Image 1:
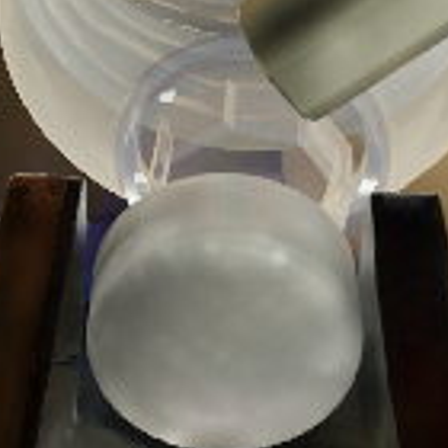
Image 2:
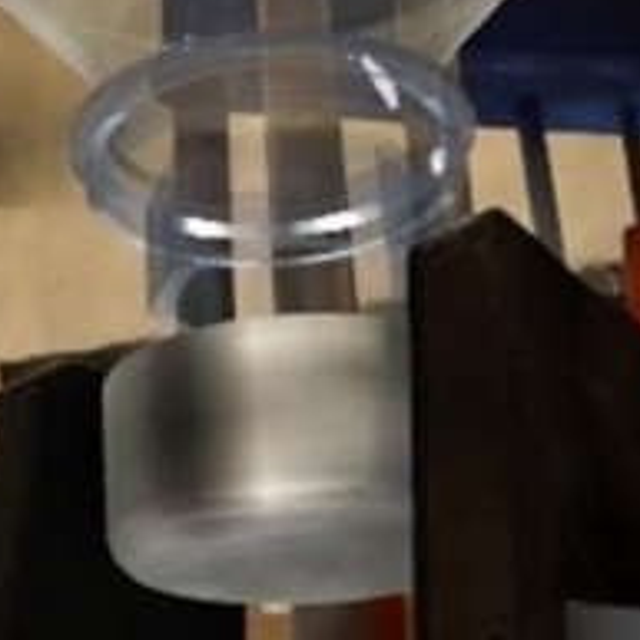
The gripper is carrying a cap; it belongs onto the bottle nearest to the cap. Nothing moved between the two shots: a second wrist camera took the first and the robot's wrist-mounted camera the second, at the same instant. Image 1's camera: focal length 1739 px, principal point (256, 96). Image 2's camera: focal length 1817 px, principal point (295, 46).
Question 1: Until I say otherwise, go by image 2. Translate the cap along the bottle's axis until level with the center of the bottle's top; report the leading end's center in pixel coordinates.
(292, 278)

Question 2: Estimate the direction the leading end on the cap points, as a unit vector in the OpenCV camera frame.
[-0.05, -0.86, 0.50]

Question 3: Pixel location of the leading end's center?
(300, 388)

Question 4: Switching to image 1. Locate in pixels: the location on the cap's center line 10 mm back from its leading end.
(223, 350)

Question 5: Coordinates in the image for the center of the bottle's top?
(247, 207)

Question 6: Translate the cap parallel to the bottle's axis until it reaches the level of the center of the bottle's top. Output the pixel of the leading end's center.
(227, 234)

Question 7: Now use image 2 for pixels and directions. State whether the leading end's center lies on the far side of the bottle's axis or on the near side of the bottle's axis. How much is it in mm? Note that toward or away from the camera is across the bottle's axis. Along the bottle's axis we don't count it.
near side, 4.0 mm

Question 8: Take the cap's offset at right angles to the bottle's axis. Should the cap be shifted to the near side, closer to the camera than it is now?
No

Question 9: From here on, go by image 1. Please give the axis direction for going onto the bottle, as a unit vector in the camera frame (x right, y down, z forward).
[0.02, -0.54, 0.84]

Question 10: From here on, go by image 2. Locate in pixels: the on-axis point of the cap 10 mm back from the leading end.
(309, 537)

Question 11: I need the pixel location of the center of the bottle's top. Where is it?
(301, 300)

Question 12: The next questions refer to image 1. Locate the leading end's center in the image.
(224, 284)

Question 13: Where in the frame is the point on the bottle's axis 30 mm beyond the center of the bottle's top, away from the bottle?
(238, 410)

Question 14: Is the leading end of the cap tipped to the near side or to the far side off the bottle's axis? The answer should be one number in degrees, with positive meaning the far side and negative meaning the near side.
+0.2
